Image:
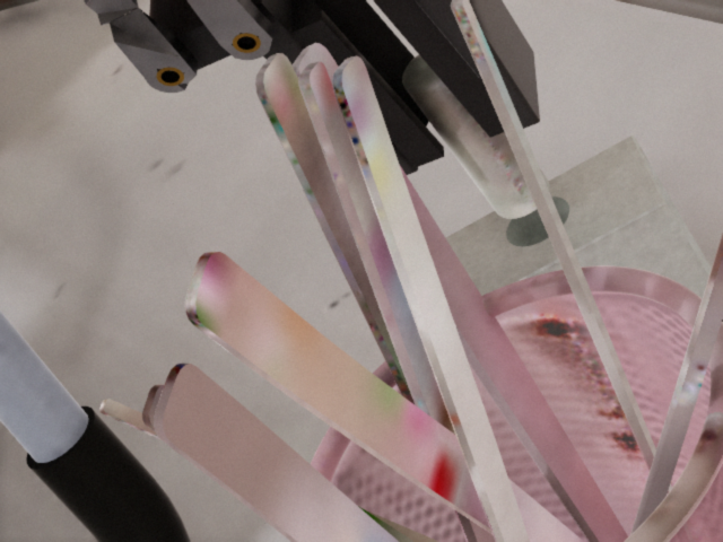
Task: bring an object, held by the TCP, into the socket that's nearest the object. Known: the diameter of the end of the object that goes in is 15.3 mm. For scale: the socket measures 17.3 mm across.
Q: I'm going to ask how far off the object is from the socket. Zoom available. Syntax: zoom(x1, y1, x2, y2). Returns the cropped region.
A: zoom(430, 50, 670, 290)
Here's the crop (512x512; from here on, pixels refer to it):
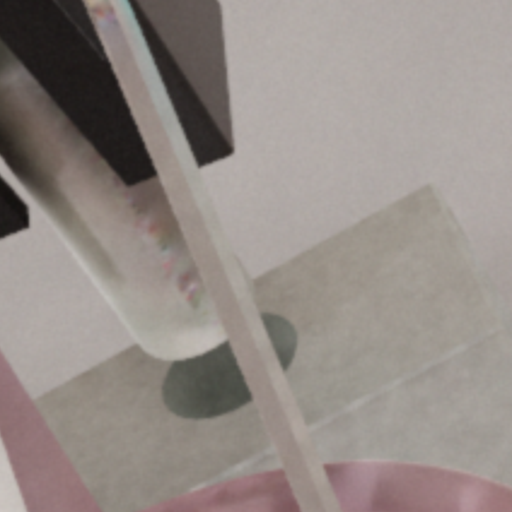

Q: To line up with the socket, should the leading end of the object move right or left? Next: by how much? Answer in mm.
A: left, 0.2 mm

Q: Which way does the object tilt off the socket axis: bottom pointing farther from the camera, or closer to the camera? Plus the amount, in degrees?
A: farther, 4°

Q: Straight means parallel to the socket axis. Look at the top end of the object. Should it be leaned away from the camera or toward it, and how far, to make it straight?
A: Away from the camera, 4 degrees
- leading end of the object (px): (201, 320)
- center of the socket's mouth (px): (229, 365)
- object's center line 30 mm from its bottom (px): (79, 140)
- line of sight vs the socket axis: 56°
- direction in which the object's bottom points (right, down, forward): [0.50, 0.64, 0.59]
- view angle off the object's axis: 53°
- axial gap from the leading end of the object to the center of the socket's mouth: 7.5 mm
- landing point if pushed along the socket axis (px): (231, 365)
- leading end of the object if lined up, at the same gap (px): (200, 319)
